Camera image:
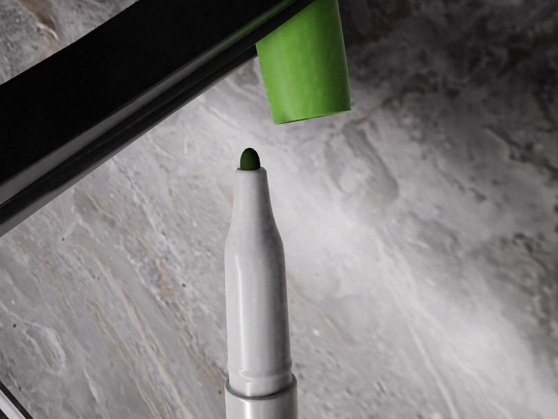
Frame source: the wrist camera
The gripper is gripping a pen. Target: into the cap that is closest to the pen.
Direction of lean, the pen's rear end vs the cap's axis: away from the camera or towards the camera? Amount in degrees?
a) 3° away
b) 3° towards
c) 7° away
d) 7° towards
c
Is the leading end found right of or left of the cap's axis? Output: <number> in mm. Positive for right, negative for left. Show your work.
Leading end at [249, 147], cap at [312, 117]
Gap along the axis ≈ 2.4 mm
Pushed straight in, it lands at [245, 128]
Its miss has a component of 67.7 px left
Scale that way ≈ 7.55 px/mm
Offset = 67.7 / 7.55 = 9.0 mm
Answer: -9.0
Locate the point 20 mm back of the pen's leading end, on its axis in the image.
[256, 296]
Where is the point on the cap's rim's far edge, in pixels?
[311, 118]
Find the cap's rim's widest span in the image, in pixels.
69
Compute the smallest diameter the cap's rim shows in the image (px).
2
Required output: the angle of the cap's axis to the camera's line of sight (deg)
89
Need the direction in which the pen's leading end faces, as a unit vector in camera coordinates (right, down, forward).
[-0.04, -0.97, -0.22]
